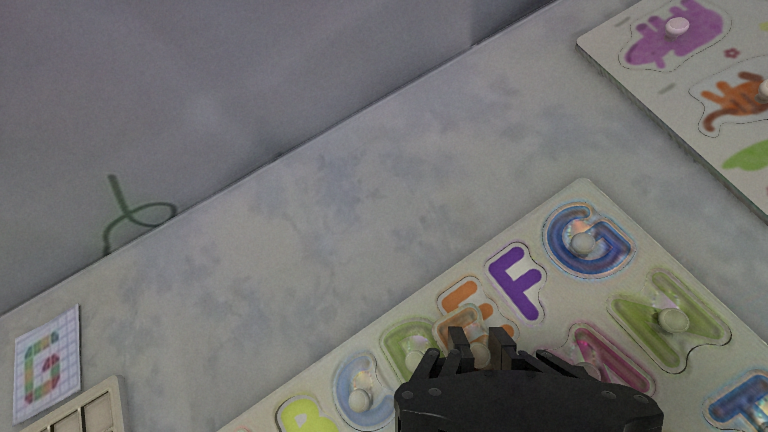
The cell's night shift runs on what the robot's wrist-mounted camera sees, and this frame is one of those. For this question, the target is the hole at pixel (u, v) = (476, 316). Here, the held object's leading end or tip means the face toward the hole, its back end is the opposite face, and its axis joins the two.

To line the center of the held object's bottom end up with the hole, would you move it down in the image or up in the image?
Up

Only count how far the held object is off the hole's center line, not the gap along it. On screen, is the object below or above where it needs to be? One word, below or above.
below

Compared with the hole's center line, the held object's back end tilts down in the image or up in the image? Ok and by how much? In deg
Up, 4.4°

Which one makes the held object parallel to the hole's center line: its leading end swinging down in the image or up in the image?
Up

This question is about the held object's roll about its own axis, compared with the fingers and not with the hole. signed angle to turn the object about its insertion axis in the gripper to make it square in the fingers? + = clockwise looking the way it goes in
+31.2°

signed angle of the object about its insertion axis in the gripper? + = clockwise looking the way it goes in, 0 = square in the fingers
-31.2°

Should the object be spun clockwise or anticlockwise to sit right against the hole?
anticlockwise

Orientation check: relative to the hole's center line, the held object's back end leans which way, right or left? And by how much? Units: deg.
Right, 15.3°
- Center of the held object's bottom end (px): (473, 349)
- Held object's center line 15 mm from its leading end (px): (480, 347)
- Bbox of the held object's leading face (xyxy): [426, 298, 523, 407]
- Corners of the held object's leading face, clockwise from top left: (426, 326), (471, 298), (523, 374), (476, 407)
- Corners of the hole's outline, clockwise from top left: (431, 300), (471, 270), (524, 334), (481, 367)
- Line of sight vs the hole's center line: 4.3°
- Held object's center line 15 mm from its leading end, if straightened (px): (472, 350)
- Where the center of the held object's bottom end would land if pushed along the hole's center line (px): (474, 349)
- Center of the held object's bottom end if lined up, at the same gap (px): (474, 314)
